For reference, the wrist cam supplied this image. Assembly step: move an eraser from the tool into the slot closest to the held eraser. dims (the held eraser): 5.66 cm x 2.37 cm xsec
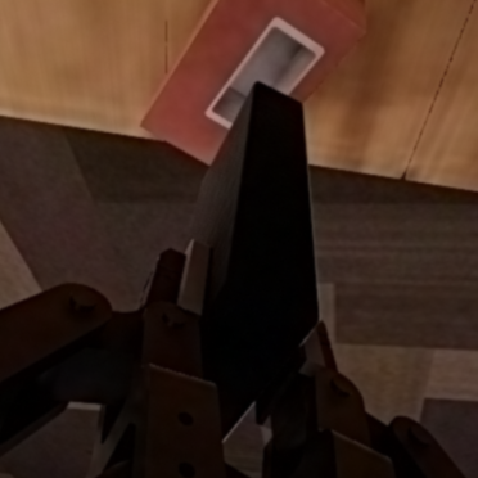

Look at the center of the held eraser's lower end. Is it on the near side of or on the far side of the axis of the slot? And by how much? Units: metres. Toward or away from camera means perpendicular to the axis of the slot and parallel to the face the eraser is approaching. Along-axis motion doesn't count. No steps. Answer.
Far side, 0.0092 m
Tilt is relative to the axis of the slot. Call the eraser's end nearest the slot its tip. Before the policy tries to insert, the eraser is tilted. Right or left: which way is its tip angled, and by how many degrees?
Left, 2 degrees
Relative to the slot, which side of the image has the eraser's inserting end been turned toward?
Left
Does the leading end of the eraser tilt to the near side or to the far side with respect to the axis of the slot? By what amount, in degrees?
Far side, 13 deg
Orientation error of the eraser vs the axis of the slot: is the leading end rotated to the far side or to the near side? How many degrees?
Far side, 13 deg
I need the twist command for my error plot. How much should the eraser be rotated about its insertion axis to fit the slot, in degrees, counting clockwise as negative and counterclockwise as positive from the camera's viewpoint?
-7°
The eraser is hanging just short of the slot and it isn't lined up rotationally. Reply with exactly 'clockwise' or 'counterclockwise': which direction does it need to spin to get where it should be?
clockwise
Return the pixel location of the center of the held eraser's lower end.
x=251, y=143
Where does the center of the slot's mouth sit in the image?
x=261, y=84
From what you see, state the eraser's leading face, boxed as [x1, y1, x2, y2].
[202, 78, 304, 200]
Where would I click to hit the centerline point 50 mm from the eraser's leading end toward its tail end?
x=244, y=200
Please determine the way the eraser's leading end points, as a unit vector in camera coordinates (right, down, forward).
[0.07, -0.52, 0.85]
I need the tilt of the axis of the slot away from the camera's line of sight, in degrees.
32 deg
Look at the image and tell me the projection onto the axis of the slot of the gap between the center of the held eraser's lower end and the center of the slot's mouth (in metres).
0.0356 m
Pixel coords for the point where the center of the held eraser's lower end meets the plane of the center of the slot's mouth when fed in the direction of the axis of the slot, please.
x=259, y=100
